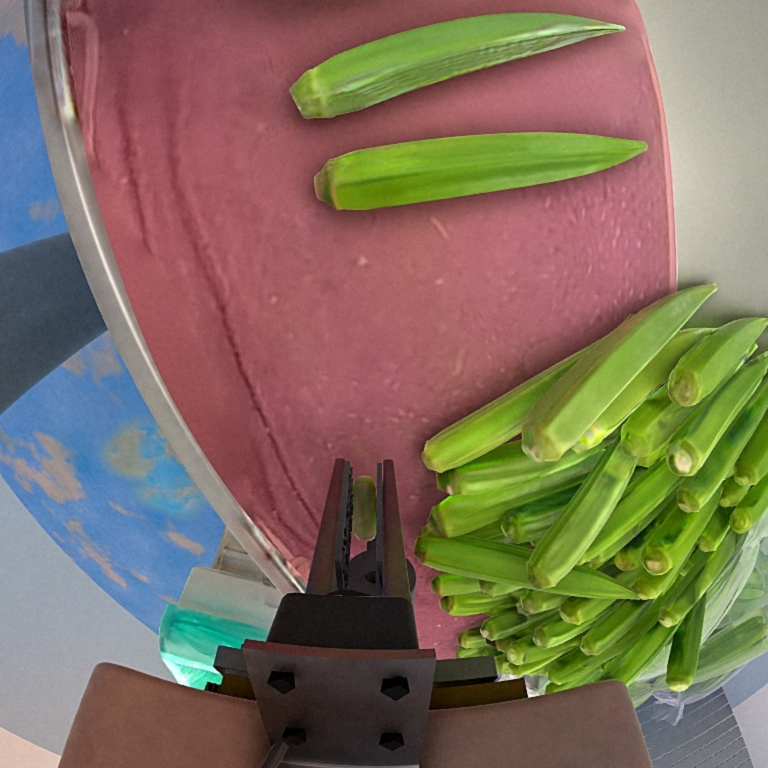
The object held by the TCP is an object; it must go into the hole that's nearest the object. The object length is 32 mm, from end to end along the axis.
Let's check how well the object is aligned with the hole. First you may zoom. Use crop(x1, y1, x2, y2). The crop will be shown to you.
crop(300, 480, 480, 660)
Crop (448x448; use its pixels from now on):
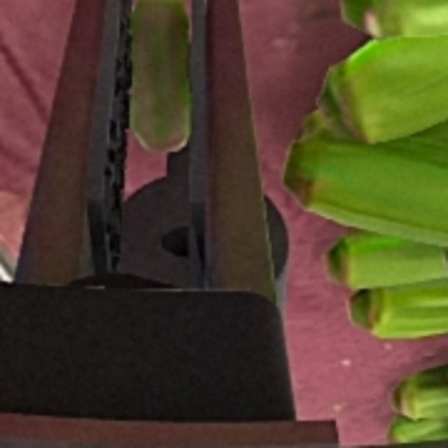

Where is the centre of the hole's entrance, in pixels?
[196, 241]

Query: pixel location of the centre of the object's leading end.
[164, 143]

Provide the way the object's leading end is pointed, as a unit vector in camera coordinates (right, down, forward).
[0.04, 0.96, 0.28]

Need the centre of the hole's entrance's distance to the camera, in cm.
19.1 cm

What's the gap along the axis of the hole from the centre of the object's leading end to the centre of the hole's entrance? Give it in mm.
23.0 mm

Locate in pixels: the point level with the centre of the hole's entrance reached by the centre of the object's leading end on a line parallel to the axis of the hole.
[170, 211]

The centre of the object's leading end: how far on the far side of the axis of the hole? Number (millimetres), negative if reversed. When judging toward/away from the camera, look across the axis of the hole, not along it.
7.7

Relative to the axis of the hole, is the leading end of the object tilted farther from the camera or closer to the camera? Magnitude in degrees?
Closer, 13 deg

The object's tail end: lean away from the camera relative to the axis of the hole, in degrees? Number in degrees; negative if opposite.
13

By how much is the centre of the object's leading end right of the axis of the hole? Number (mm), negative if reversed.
-4.5
